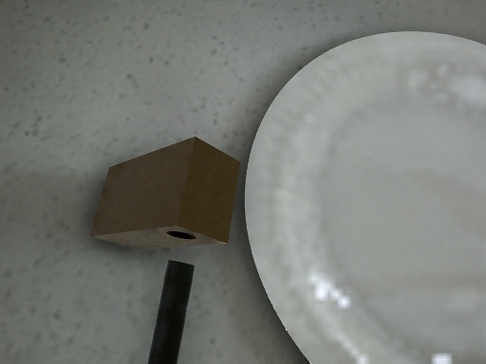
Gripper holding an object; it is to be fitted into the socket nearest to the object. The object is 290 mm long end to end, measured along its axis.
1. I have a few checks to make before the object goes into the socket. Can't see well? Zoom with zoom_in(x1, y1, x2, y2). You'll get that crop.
zoom_in(110, 180, 280, 350)
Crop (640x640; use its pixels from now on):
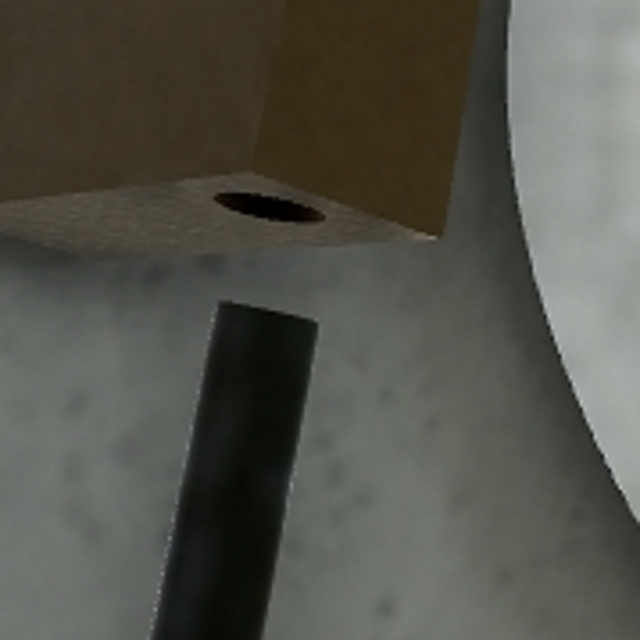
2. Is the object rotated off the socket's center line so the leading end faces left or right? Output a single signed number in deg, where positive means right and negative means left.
0
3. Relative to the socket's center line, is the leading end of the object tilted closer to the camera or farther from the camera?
Closer
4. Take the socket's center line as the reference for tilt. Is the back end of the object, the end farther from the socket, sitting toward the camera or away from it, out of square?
Away from it
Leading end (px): (269,308)
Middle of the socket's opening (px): (269,208)
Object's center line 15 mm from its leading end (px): (236,473)
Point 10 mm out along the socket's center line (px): (248,311)
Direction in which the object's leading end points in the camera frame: [0.17, -0.96, 0.23]
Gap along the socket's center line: 9.5 mm
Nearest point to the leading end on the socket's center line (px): (249,306)
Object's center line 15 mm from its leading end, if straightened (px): (236,473)
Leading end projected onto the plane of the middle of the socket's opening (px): (289,209)
